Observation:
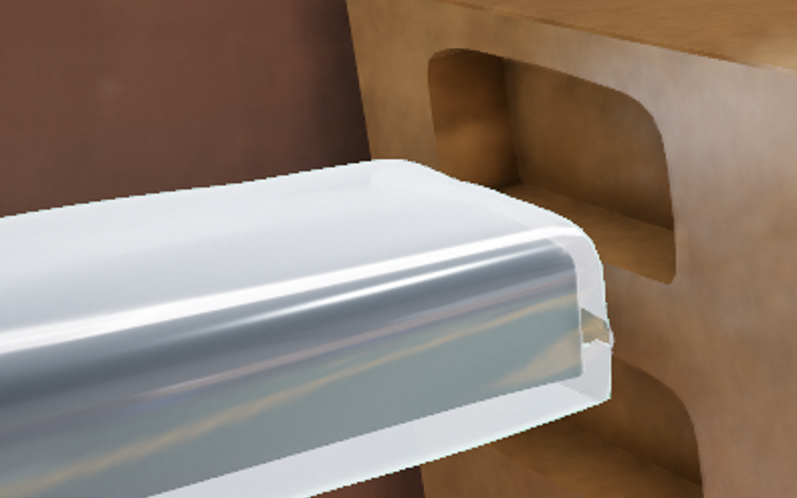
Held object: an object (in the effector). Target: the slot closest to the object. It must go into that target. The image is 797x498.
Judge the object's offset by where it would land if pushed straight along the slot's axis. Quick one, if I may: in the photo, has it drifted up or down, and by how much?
Down, 11.0 mm

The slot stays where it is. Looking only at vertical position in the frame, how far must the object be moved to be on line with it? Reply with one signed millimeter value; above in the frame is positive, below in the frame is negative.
+11.0 mm

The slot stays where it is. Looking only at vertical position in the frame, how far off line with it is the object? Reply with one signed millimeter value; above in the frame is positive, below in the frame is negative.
-11.0 mm

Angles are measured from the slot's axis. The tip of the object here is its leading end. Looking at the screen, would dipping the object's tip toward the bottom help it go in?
No

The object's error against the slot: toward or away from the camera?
Toward

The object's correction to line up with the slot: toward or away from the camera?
Away

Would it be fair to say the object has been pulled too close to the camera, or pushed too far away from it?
pulled

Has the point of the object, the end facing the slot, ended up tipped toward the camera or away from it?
Away from it

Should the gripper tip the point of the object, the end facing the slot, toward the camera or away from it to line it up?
Toward the camera

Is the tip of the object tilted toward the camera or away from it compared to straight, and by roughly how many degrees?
Away from the camera, 3°
